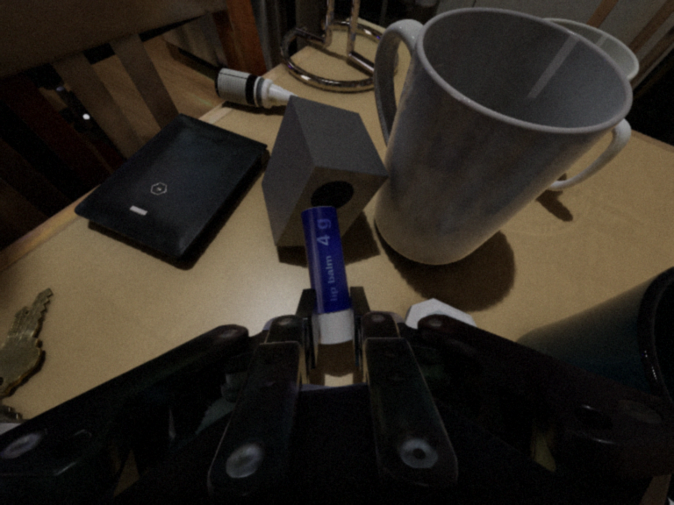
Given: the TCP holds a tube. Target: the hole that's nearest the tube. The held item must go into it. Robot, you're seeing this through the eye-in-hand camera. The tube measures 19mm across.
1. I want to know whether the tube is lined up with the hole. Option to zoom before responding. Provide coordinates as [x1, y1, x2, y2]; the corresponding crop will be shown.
[220, 160, 420, 360]
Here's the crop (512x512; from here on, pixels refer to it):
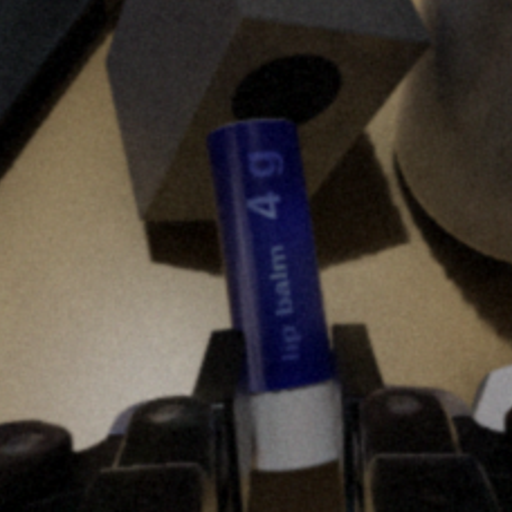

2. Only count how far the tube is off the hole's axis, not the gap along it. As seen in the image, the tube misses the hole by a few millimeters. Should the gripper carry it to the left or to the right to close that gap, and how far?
To the right, 9.7 mm

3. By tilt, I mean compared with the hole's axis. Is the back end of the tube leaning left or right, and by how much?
Left, 10°

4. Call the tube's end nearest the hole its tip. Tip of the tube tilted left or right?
Right

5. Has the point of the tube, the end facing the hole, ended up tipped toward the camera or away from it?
Toward the camera

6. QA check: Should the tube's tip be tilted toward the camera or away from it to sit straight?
The tip should be tilted 20° away from the camera.

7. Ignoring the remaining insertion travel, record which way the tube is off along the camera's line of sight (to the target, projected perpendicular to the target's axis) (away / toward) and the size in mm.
Toward, 4.6 mm
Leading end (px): (251, 131)
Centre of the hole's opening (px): (287, 94)
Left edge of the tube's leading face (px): (205, 138)
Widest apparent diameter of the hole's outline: 115 px
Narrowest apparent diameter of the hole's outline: 69 px
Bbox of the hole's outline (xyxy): [231, 54, 341, 130]
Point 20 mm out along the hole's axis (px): (313, 169)
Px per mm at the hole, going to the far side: 2.8
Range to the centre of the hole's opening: 16.2 cm
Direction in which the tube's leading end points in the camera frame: [-0.15, -0.98, 0.11]
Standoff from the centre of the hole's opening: 9.3 mm
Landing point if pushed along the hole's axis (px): (240, 96)
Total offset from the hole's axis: 10.7 mm
